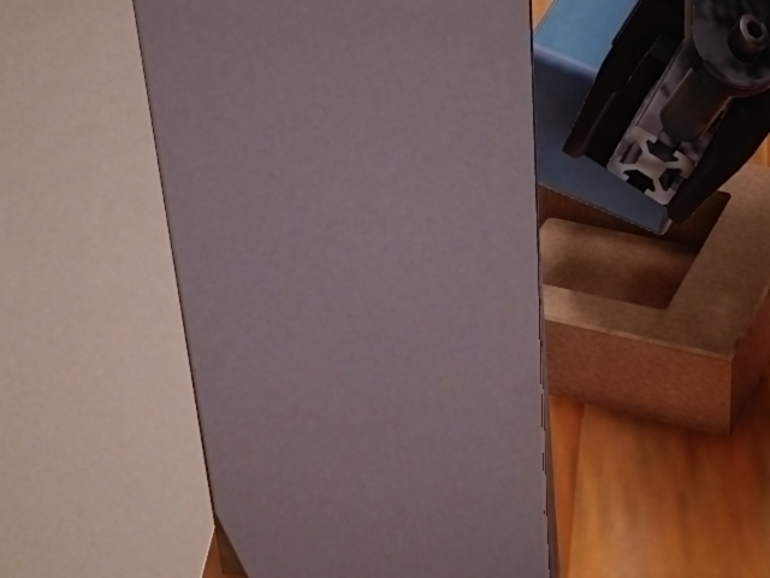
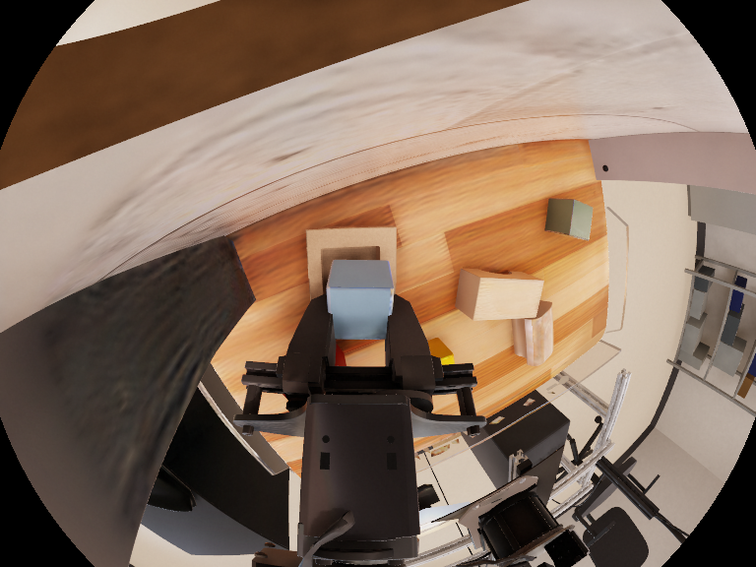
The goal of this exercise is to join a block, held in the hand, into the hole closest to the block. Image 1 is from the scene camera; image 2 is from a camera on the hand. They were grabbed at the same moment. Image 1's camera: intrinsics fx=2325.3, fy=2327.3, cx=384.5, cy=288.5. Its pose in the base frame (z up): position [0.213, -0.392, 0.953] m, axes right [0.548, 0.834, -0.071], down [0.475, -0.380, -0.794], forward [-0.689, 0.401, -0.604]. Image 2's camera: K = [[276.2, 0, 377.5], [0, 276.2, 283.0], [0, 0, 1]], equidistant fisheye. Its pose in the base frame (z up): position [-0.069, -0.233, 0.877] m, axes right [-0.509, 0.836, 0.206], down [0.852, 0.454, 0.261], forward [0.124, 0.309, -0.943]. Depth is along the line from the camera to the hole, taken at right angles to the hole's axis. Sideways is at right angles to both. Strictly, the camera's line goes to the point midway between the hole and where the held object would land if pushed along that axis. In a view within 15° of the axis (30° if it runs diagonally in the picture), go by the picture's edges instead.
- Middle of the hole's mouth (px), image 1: [603, 230]
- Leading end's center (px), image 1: [613, 147]
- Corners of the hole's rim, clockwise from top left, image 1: [546, 156], [733, 193], [665, 310], [469, 267]
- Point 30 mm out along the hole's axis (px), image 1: [600, 80]
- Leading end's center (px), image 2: [360, 283]
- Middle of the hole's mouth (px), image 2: [351, 276]
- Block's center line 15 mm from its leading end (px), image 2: [360, 298]
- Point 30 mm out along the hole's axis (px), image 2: [358, 290]
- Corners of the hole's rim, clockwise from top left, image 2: [320, 248], [380, 245], [380, 301], [323, 305]
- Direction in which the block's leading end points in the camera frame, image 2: [-0.05, -0.50, 0.87]
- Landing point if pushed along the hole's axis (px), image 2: [356, 277]
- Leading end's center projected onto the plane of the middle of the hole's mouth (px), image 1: [614, 220]

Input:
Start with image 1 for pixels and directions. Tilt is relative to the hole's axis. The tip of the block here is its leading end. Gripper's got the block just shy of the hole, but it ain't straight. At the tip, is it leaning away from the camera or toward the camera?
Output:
Away

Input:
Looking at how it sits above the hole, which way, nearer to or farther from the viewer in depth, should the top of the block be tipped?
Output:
Away from the viewer

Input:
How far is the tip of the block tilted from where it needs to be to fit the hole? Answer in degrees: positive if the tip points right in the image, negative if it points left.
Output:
-10°

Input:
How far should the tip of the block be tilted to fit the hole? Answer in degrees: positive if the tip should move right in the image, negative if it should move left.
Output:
+10°

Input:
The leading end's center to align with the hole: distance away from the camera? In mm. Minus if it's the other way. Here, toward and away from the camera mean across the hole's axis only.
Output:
-2.7

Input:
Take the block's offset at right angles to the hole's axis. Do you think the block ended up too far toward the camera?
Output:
No

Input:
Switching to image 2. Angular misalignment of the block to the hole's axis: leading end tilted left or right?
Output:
Right
